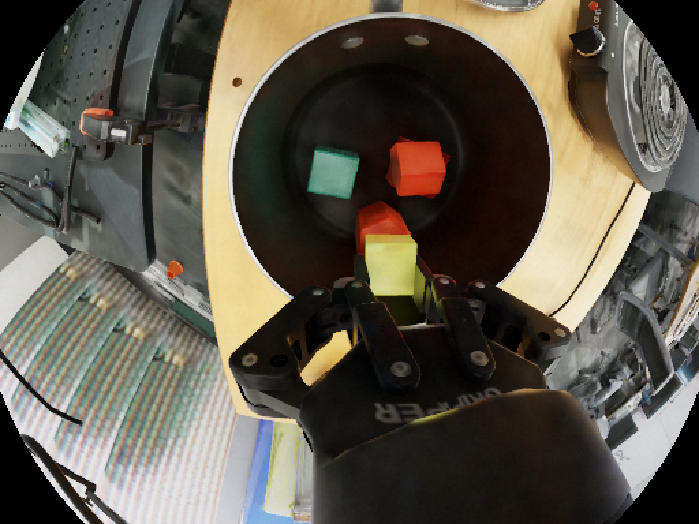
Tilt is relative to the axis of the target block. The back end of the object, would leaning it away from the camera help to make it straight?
Yes

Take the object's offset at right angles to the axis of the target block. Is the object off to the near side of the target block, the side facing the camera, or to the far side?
far

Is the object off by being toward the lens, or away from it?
Away from the lens, 2.7 mm.
